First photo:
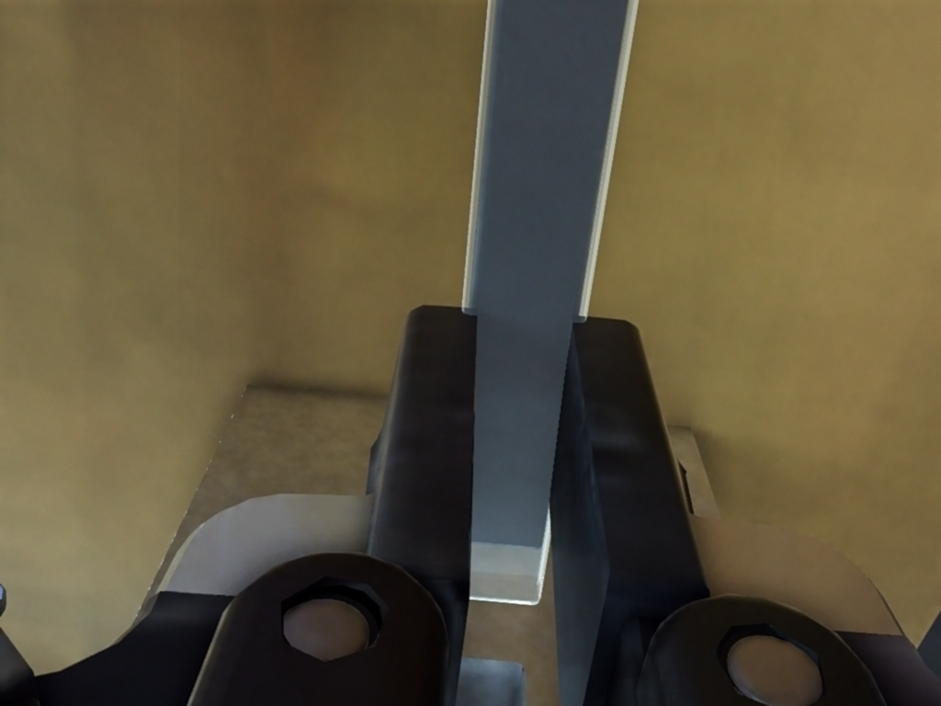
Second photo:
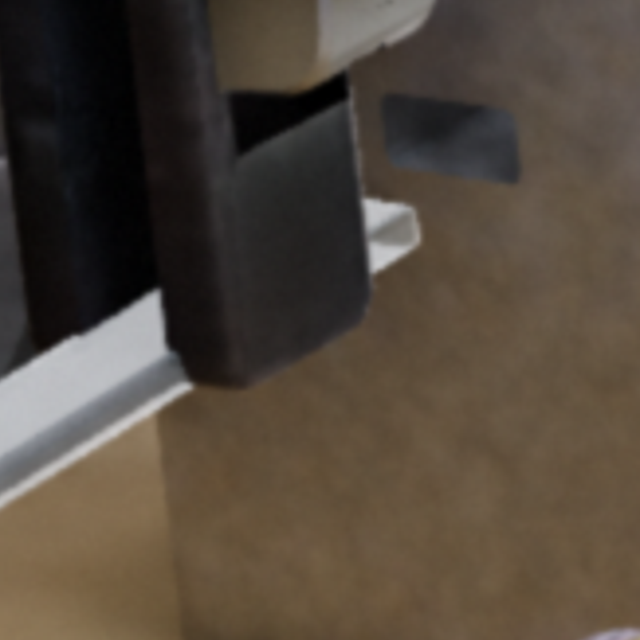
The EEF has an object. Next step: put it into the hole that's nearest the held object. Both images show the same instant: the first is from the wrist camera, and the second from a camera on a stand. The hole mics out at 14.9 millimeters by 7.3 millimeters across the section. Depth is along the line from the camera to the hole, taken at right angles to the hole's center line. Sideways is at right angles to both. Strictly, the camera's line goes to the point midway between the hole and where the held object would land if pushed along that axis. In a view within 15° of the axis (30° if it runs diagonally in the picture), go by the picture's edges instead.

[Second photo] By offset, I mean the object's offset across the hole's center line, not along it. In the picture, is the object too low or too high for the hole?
It's too low in the picture.
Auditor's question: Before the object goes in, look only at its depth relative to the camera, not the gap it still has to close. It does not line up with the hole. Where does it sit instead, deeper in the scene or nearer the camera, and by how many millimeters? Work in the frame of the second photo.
Deeper in the scene, 3.6 mm
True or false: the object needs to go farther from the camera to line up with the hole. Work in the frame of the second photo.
False
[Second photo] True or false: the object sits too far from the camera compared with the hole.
True
